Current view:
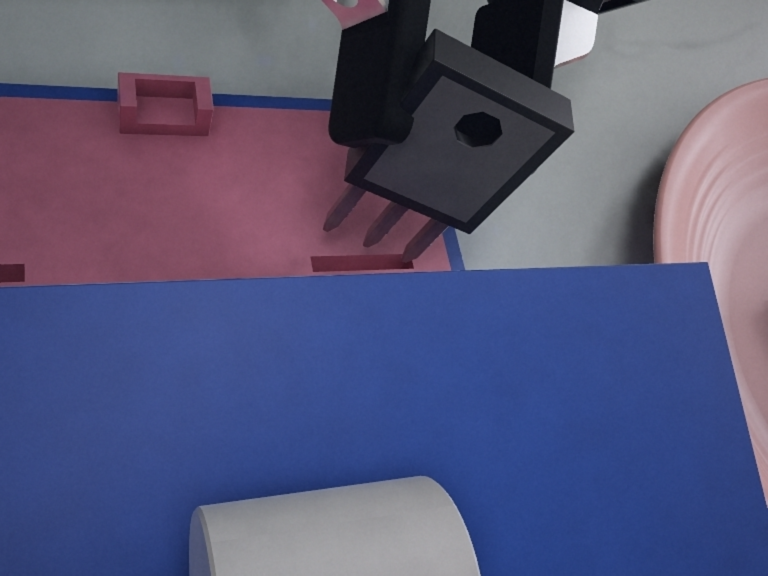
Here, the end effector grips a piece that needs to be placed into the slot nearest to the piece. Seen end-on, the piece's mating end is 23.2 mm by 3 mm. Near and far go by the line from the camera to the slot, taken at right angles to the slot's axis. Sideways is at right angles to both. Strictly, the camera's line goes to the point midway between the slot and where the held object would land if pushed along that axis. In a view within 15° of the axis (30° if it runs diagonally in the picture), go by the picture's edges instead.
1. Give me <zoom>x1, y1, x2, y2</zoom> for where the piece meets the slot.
<zoom>250, 0, 550, 300</zoom>
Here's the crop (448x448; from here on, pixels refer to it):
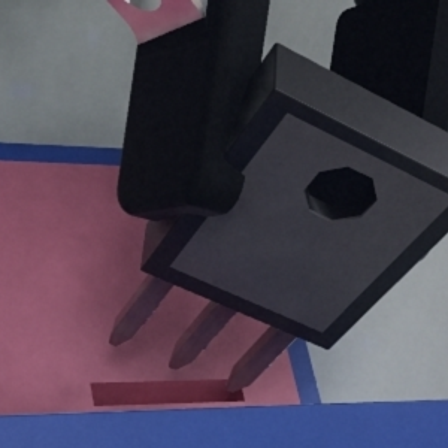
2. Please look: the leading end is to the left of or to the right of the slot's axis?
left
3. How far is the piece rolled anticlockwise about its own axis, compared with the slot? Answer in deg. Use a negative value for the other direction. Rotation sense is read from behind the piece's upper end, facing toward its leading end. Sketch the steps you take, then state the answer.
Across its leading end, its midline runs from [107, 341] to [233, 391]
Matched to the slot, that would run from [108, 359] to [231, 372]
So it's rolled about 18° clockwise
=> -18
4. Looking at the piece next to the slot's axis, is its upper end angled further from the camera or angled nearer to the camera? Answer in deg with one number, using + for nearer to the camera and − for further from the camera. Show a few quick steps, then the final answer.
Leading end at [172, 366]
50 mm back along its center line: [363, 143]
If it were straight, that would be at [294, 158]
The difference has a component of 57.1 px further from the camera
At about 6.02 px/mm, that's 57.1 / 6.02 = 9.5 mm
Its upper end leans asin(9.5 / 50) = 11° that way, so its leading end points nearer to the camera
=> -11
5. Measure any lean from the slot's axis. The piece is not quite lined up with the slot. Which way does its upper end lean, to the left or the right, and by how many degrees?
To the right, 7°
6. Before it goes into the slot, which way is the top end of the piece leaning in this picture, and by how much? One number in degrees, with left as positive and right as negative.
-7°
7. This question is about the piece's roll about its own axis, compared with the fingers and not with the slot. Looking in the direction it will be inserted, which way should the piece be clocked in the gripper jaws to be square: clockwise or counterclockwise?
Counterclockwise
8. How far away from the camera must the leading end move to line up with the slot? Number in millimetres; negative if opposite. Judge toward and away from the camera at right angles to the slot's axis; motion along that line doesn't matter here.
-0.8
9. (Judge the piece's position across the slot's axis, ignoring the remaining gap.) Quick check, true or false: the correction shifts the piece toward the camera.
True
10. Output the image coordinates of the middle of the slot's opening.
[169, 392]
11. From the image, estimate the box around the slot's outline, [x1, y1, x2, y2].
[90, 378, 245, 406]
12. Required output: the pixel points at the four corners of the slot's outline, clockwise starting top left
[90, 382], [240, 378], [245, 402], [94, 406]
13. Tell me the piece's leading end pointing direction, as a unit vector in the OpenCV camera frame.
[-0.48, 0.50, 0.72]
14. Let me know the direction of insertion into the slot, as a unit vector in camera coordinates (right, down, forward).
[-0.30, 0.43, 0.85]
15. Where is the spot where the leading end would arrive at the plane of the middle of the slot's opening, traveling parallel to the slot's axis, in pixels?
[162, 383]
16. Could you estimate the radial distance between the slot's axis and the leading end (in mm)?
1.8 mm
